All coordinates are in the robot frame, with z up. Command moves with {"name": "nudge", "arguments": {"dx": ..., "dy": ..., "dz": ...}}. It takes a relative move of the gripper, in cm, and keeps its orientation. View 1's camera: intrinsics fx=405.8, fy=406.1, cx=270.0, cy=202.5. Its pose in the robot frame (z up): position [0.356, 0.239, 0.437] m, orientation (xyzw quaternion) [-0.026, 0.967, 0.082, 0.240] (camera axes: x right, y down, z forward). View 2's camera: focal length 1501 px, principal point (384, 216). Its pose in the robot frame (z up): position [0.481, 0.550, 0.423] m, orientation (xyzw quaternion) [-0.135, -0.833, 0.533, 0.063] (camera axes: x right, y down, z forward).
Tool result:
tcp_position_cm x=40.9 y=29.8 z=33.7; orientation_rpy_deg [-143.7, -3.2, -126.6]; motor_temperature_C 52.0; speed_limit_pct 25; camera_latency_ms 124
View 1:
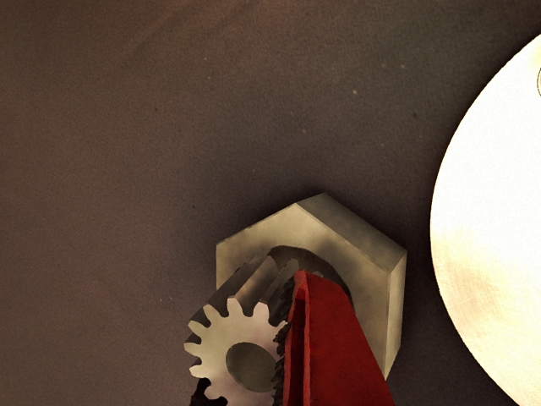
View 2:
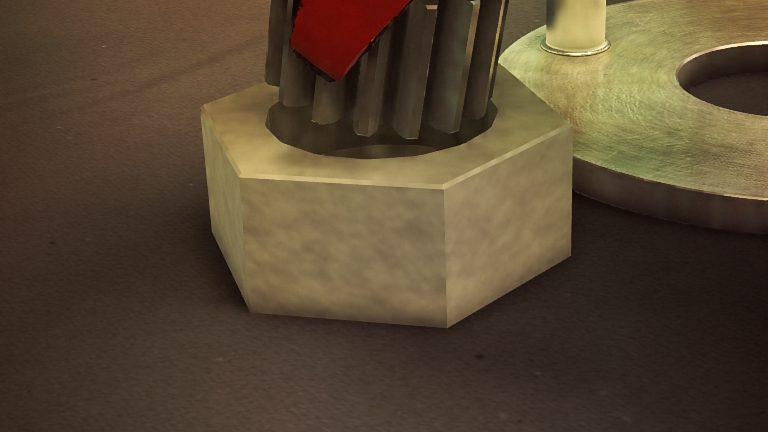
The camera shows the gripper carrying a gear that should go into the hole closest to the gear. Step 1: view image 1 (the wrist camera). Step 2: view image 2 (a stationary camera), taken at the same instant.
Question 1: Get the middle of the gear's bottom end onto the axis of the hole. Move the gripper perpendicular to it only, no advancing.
{"name": "nudge", "arguments": {"dx": 0.0, "dy": 0.0, "dz": 0.0}}
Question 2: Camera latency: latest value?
124 ms
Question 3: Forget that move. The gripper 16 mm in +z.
{"name": "nudge", "arguments": {"dx": 0.0, "dy": 0.0, "dz": 1.6}}
